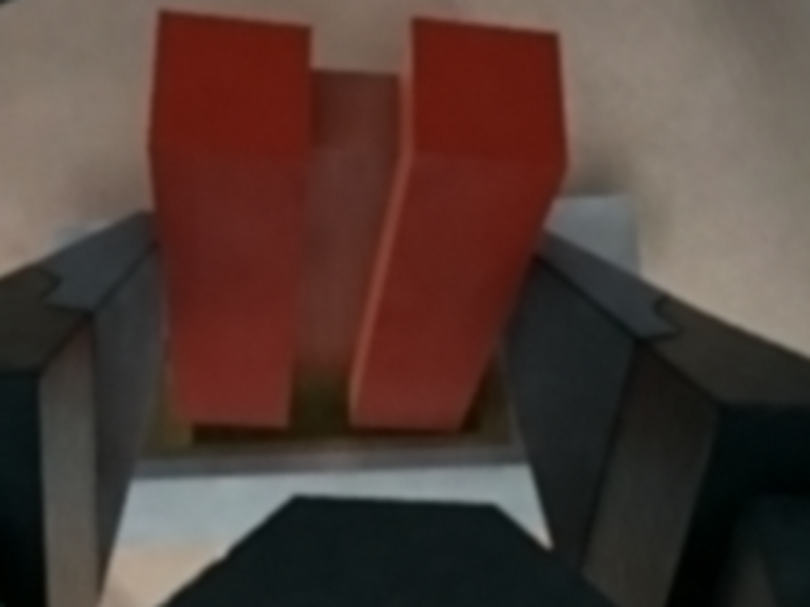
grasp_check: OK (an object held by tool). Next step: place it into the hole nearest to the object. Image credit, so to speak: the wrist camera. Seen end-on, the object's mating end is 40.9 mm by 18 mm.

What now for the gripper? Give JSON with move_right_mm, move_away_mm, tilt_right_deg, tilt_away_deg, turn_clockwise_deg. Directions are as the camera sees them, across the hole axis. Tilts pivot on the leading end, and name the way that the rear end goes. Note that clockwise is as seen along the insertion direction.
{"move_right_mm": 0.4, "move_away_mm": 2.3, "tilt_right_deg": -11, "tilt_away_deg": 3, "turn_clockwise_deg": 0}

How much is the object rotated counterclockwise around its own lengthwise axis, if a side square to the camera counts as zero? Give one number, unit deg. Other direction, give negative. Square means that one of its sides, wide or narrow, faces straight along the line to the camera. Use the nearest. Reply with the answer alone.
7
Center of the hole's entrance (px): [321, 368]
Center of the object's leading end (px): [318, 371]
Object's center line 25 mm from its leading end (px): [332, 283]
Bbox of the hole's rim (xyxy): [161, 293, 479, 445]
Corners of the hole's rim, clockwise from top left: [171, 308], [474, 293], [479, 432], [161, 445]
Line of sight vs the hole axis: 29 deg
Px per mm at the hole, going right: 6.8
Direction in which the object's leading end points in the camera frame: [-0.11, 0.46, 0.88]
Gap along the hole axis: 3.3 mm
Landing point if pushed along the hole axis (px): [321, 382]
